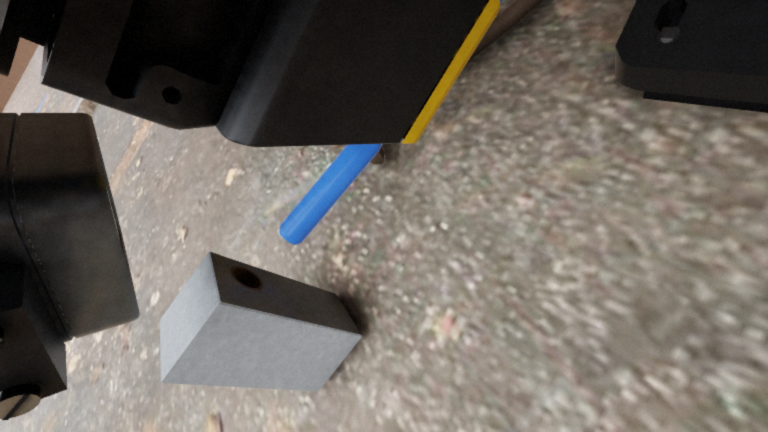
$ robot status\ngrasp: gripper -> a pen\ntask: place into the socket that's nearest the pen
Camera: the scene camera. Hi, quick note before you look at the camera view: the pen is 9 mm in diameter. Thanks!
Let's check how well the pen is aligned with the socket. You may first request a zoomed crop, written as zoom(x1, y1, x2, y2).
zoom(220, 140, 390, 310)
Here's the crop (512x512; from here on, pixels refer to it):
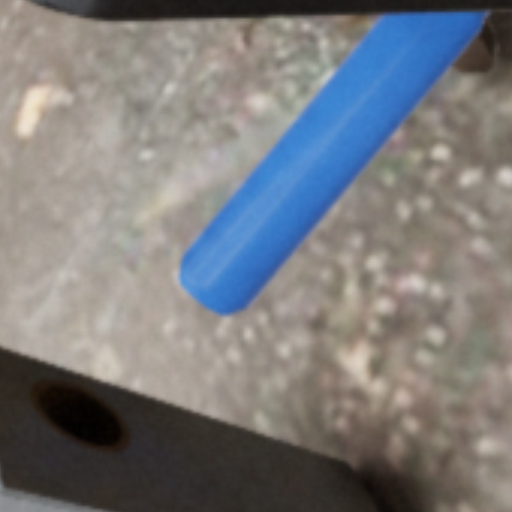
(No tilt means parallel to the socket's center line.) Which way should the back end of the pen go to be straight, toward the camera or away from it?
Toward the camera, by 2°.
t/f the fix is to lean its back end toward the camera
true
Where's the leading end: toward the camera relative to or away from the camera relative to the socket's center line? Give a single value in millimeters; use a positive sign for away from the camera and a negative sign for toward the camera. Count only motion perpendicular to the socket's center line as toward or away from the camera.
2.7
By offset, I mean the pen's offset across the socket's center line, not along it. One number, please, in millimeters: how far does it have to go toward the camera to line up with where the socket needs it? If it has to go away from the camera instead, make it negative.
+2.7 mm
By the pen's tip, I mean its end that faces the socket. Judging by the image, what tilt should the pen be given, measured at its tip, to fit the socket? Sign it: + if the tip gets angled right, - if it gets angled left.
3°
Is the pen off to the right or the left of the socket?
It's off to the right.
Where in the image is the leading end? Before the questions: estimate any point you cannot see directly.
(204, 295)
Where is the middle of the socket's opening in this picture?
(81, 415)
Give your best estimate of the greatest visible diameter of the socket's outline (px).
93
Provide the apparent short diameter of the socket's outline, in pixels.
43
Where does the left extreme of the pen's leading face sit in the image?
(172, 271)
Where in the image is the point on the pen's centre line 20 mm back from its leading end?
(320, 156)
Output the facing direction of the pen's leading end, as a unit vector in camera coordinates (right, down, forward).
[-0.64, 0.76, 0.04]
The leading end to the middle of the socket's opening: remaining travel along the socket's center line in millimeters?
17.9 mm
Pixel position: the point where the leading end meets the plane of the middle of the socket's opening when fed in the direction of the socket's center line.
(111, 420)
